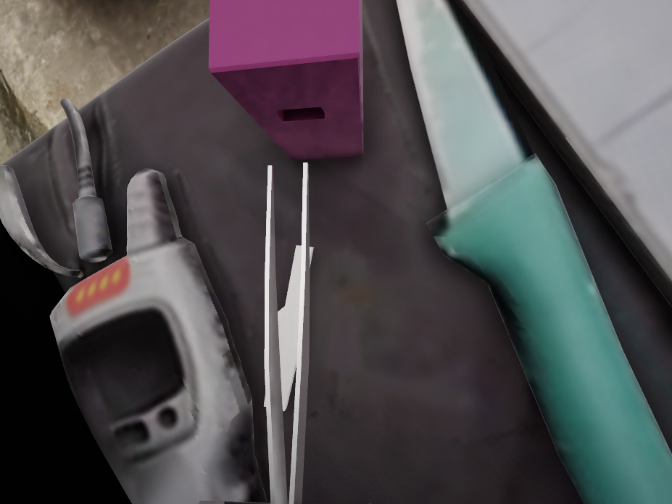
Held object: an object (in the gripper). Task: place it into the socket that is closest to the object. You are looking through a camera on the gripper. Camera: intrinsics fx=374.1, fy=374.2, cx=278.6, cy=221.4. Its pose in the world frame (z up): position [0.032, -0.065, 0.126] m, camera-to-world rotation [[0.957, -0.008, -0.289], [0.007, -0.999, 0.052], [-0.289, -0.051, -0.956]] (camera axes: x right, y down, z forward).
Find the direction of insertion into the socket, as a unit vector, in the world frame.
[0.00, 1.00, 0.00]

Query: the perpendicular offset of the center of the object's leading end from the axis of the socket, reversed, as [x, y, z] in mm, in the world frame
[3.2, 0.0, 1.1]

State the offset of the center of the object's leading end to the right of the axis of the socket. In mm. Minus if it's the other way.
-2.8

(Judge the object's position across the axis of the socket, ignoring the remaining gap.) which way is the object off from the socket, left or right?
left

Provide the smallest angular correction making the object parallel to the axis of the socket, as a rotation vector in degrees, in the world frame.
[6, 0, -2]

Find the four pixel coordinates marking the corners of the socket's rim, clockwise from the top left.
[274, 110], [322, 106], [326, 118], [282, 121]

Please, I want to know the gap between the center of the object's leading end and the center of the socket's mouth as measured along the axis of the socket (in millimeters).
10.6

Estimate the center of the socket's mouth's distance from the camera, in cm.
8.5 cm

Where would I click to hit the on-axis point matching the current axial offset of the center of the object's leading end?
[300, 162]

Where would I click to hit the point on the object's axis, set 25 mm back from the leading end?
[287, 279]

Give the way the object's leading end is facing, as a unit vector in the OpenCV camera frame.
[0.00, -0.99, 0.16]

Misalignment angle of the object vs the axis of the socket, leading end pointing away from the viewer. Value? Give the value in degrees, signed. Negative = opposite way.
6

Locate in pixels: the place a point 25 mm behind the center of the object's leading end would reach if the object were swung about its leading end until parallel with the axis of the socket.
[287, 278]

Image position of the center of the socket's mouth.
[301, 114]

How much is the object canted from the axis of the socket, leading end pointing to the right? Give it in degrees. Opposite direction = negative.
0

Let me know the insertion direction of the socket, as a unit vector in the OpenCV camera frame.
[0.01, -1.00, 0.05]

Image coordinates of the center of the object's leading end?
[287, 164]

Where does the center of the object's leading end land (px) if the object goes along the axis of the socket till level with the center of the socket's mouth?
[288, 117]

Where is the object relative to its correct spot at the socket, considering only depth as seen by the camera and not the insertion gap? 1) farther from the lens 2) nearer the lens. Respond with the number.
1

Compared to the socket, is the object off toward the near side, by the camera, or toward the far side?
Toward the far side, 1.9 mm.

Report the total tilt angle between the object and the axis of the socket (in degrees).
6
